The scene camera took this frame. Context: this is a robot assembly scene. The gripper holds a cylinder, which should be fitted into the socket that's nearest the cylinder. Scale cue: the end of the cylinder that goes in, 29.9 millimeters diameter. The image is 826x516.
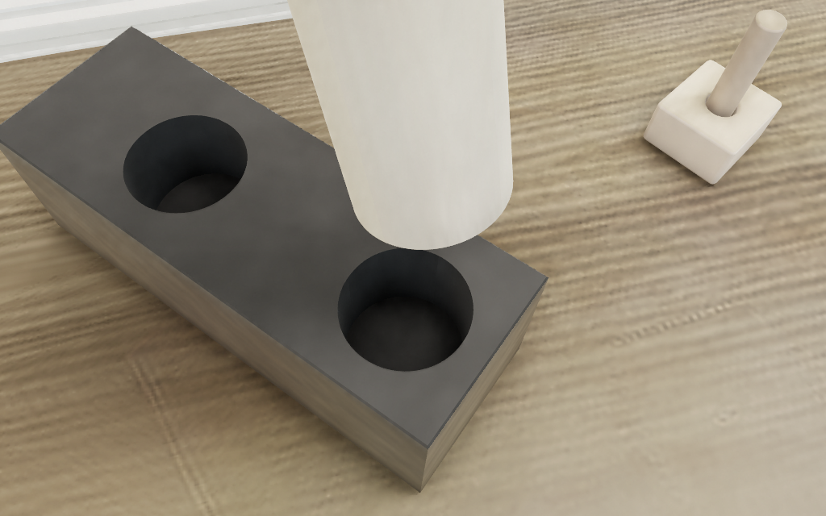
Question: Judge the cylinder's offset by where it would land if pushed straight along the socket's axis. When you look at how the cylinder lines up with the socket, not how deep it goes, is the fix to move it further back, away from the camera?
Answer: No
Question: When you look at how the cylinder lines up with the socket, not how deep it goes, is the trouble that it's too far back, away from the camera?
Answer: Yes
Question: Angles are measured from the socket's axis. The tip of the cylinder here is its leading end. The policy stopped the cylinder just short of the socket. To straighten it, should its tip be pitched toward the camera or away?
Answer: Its tip should be pitched away from the camera.
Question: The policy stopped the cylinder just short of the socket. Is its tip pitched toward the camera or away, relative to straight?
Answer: Its tip is pitched toward the camera.
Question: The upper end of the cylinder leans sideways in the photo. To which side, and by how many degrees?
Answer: Left, 11°
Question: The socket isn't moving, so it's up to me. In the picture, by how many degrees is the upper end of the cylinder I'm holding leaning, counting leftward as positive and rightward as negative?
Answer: 11°
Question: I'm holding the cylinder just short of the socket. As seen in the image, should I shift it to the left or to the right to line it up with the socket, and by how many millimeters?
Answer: To the left, 3.6 mm
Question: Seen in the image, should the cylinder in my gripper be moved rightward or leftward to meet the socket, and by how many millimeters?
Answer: Leftward, 3.6 mm
